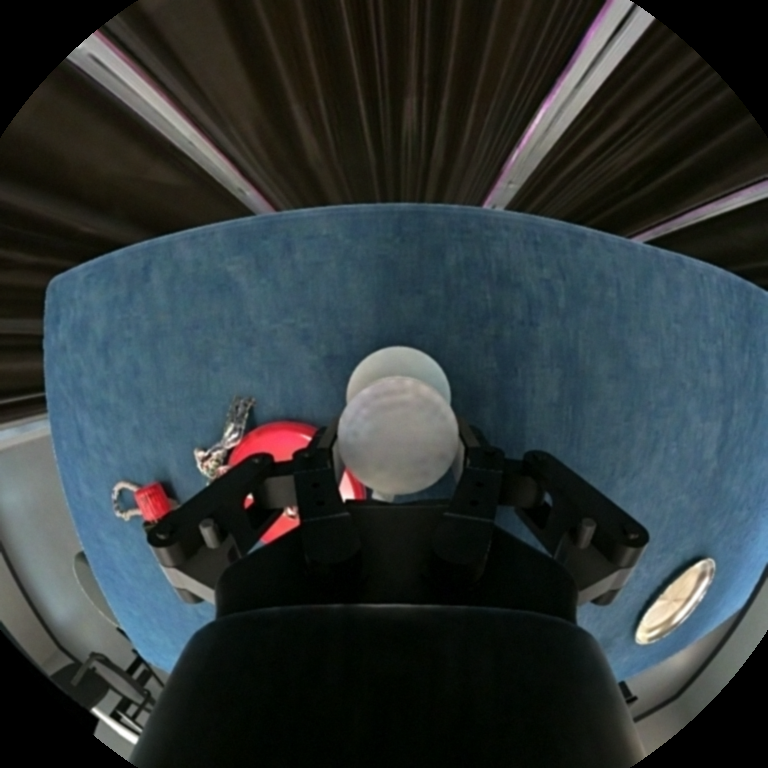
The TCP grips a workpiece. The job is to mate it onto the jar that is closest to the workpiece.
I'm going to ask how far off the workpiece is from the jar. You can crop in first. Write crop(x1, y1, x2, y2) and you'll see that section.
crop(250, 300, 510, 560)
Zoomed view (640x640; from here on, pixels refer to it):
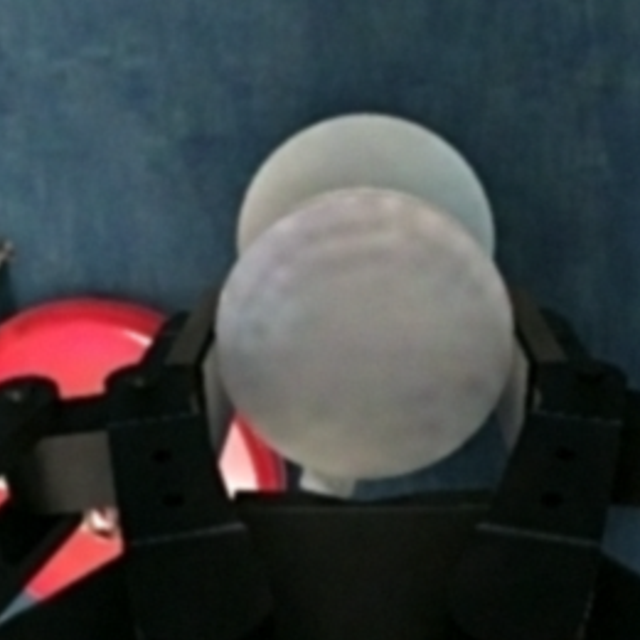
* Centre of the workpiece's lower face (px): (364, 328)
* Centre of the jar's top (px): (365, 244)
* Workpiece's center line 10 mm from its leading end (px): (364, 344)
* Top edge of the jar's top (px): (366, 113)
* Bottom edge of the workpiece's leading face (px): (362, 457)
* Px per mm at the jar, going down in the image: 5.3
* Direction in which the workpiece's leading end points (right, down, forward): [0.05, -0.12, 0.99]

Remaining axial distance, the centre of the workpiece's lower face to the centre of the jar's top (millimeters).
Unclear from nearly end-on: about 0 to 9 mm. A side view would settle it.
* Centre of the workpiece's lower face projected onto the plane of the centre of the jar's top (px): (364, 321)

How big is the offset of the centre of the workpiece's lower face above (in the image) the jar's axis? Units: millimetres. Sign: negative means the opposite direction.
-14.9

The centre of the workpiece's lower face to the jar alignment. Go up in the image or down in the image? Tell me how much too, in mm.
14.9 mm up

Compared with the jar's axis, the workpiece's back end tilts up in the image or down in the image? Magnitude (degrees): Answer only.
0°
